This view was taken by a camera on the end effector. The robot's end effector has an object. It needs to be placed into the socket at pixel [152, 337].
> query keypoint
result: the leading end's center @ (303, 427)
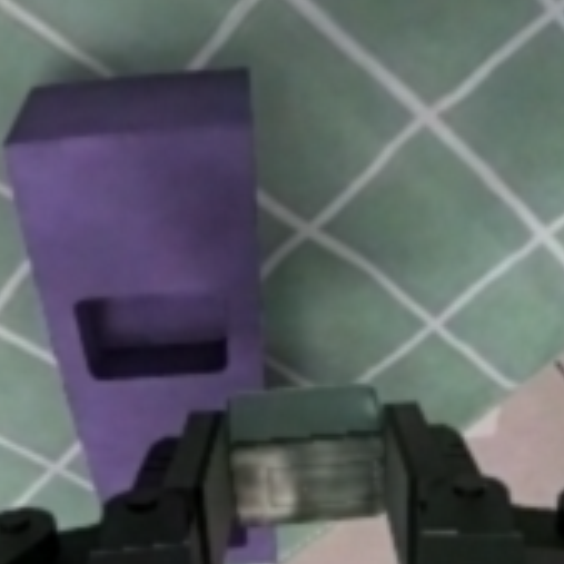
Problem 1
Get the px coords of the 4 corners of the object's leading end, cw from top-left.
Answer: (225, 390), (374, 377), (375, 461), (236, 473)
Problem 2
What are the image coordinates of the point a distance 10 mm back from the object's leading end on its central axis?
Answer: (306, 456)
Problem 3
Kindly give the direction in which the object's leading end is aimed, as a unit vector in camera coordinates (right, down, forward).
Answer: [-0.08, -0.53, 0.84]
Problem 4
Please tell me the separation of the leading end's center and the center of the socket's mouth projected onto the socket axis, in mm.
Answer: 20
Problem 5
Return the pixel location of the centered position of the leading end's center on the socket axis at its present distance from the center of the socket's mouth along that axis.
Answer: (148, 400)
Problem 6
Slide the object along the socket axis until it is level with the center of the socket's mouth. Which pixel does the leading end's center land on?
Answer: (295, 364)
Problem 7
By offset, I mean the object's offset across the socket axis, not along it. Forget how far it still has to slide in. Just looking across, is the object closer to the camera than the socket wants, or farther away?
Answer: farther away
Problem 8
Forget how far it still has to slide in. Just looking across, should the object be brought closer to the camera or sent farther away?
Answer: closer
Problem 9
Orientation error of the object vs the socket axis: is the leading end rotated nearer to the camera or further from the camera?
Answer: further
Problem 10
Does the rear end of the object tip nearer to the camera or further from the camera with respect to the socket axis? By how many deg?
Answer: 11° nearer
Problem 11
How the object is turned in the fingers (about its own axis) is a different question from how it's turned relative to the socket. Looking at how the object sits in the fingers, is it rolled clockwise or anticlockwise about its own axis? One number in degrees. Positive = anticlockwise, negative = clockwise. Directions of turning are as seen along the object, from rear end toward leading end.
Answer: +1
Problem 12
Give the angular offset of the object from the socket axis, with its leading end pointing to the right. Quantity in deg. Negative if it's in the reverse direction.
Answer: +2
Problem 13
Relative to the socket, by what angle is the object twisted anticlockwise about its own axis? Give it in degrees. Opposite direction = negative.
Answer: +2
